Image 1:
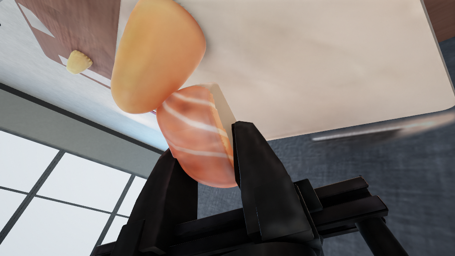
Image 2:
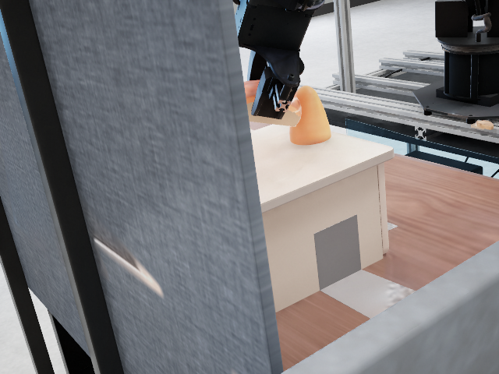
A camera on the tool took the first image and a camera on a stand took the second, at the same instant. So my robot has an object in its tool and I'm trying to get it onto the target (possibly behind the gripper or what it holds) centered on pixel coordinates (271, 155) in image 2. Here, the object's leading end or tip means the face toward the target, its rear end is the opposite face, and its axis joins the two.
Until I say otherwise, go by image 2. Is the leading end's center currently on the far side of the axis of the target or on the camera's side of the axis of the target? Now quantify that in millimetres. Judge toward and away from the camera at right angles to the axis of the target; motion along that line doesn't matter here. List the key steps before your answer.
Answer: Image 2: leading end at (264, 115), target at (271, 155)
Image 1: leading end at (213, 125), target at (245, 81)
Let g be the gap along the axis, d the offset away from image 2's camera, and s the offset to the right in image 2
s ≈ -1.1 mm
In image 2 it looks 33.4 mm out along the axis: 0.94 g + 0.34 d = 33.4
In image 1 it looks -9.5 mm across the axis (right is positive): -0.89 d - 0.45 s = -9.5
Solving: g = 31.5 mm, d = 11.2 mm
So: far side, 11.2 mm

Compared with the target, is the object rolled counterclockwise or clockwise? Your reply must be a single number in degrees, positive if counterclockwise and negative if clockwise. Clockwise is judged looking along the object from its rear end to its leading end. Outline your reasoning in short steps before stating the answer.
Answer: Across its leading end, its midline runs from (234, 112) to (294, 119)
Matched to the target, that would run from (239, 119) to (289, 112)
So it's rolled about 24° clockwise
So: -24

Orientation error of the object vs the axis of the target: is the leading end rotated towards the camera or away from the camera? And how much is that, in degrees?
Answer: away, 14°

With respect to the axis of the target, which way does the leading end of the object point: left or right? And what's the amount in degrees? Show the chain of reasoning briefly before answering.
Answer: Leading end at (264, 115)
10 mm back along its center line: (267, 105)
If it were straight, that would be at (263, 104)
The difference has a component of 4.3 px right
At about 1.21 px/mm, that's 4.3 / 1.21 = 3.6 mm
Its rear end leans asin(3.6 / 10) = 21° that way, so its leading end points left
So: left, 21°
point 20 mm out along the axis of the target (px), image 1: (236, 108)
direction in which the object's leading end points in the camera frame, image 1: [0.17, -0.64, 0.75]
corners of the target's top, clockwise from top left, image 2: (155, 162), (286, 118), (397, 147), (248, 207)
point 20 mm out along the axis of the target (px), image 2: (268, 132)
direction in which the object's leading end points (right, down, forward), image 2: [-0.23, 0.79, 0.57]
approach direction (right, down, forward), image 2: [0.13, 0.92, 0.38]
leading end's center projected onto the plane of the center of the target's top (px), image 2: (269, 151)
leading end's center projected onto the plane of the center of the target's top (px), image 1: (229, 82)

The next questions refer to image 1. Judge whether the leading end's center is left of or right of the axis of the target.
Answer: left

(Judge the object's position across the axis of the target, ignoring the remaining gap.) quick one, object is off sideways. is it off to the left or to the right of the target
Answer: to the left
